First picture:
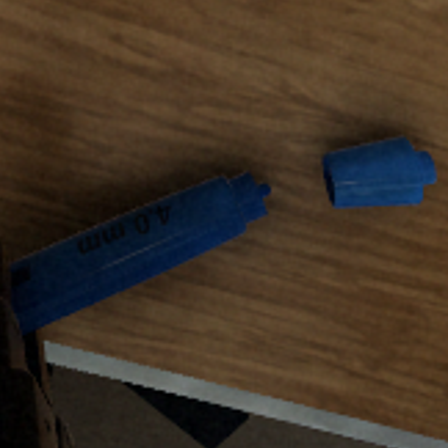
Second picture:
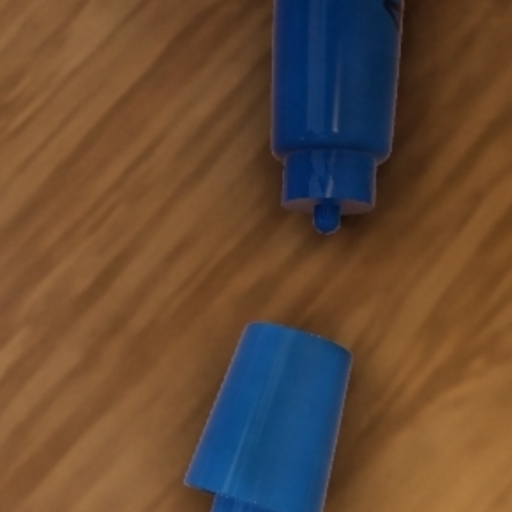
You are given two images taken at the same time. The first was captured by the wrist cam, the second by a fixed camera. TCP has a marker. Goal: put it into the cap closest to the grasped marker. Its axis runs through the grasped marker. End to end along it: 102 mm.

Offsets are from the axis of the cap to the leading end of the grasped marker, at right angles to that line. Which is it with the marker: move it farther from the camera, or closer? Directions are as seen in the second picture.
Move it closer to the camera, 2.2 mm.

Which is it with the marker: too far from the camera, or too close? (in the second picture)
Too far from the camera, 2.2 mm.

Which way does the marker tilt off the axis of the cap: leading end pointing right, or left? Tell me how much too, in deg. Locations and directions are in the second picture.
13 deg right

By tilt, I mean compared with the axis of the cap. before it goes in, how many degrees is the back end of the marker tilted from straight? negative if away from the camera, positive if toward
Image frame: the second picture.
+7°

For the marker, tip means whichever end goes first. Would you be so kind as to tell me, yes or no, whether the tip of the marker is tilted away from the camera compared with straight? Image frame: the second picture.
Yes

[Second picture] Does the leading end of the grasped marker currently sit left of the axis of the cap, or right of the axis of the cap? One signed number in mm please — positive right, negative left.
-0.6
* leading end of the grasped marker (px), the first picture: [270, 186]
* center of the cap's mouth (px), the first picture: [328, 180]
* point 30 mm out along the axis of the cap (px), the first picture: [217, 195]
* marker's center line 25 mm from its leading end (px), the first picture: [186, 223]
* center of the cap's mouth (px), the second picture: [299, 340]
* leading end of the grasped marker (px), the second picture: [326, 233]
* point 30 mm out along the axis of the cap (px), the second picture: [361, 130]
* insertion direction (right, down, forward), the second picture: [-0.31, 0.94, -0.17]
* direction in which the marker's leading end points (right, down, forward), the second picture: [-0.07, 0.99, -0.09]
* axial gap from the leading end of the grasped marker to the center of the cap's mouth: 15.4 mm
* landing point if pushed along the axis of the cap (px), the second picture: [294, 342]
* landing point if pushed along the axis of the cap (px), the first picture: [326, 179]

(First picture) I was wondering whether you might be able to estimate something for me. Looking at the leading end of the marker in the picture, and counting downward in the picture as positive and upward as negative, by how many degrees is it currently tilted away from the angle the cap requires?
-15°

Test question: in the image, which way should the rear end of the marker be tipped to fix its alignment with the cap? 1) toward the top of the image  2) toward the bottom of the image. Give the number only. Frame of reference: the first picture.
1
